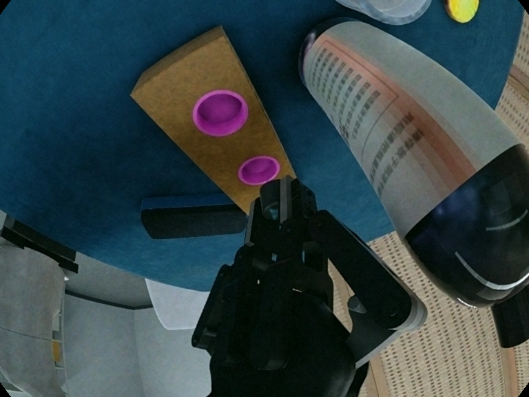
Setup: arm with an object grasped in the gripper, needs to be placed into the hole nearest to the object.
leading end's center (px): (275,189)
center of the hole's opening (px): (259,171)
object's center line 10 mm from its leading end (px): (277,201)
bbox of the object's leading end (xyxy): [259, 179, 291, 198]
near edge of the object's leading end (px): (273,179)
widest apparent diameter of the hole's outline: 37 px
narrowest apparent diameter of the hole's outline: 24 px
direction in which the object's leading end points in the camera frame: [-0.13, -0.82, 0.56]
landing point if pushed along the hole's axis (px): (268,166)
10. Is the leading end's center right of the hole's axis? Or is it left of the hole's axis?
right
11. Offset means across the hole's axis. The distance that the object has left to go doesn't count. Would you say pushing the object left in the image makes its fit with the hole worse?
No
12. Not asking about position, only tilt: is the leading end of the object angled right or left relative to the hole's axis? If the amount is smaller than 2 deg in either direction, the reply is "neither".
right
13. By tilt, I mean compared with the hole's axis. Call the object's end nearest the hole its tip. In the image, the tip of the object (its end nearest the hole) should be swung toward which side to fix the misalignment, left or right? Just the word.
left
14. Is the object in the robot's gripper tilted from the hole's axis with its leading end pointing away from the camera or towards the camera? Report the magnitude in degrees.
1 deg away
